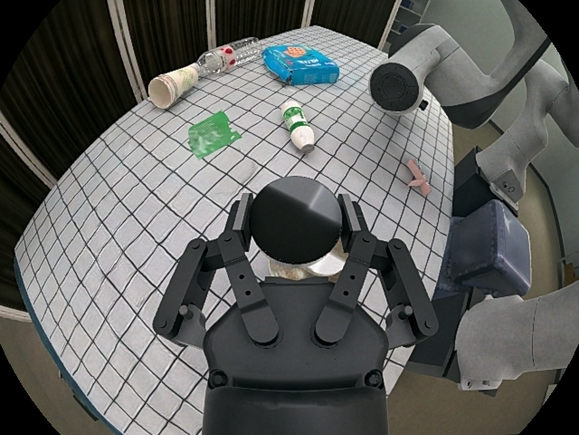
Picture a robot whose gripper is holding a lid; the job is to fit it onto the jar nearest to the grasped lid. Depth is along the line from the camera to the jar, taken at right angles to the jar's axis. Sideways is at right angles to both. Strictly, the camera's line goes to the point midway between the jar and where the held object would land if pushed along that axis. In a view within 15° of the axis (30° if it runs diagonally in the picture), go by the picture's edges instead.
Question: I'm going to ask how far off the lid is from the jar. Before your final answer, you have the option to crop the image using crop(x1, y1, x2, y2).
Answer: crop(200, 150, 390, 340)
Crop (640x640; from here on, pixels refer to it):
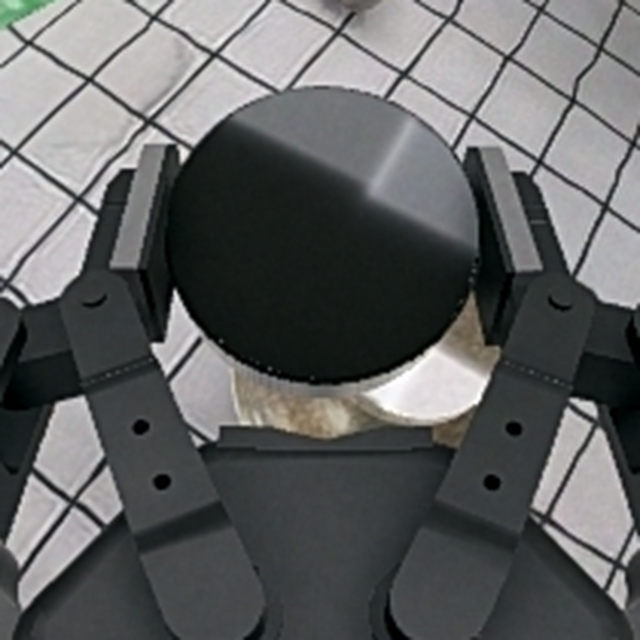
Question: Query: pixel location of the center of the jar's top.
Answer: (421,321)
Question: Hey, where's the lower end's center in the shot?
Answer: (322,252)
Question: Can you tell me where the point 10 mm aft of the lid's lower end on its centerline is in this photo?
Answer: (323,236)
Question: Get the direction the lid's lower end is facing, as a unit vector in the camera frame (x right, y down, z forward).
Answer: [0.00, 0.37, 0.93]
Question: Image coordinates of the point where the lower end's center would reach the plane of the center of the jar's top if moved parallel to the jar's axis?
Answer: (302,305)
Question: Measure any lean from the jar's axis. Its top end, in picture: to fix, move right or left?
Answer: right
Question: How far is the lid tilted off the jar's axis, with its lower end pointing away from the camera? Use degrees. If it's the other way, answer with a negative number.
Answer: 7.1
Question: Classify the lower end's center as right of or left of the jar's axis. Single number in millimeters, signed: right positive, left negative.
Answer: -28.7
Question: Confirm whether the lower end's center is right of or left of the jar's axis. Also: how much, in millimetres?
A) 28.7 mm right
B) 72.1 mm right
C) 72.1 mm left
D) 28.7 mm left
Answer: D
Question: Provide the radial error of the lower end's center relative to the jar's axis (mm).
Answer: 31.9
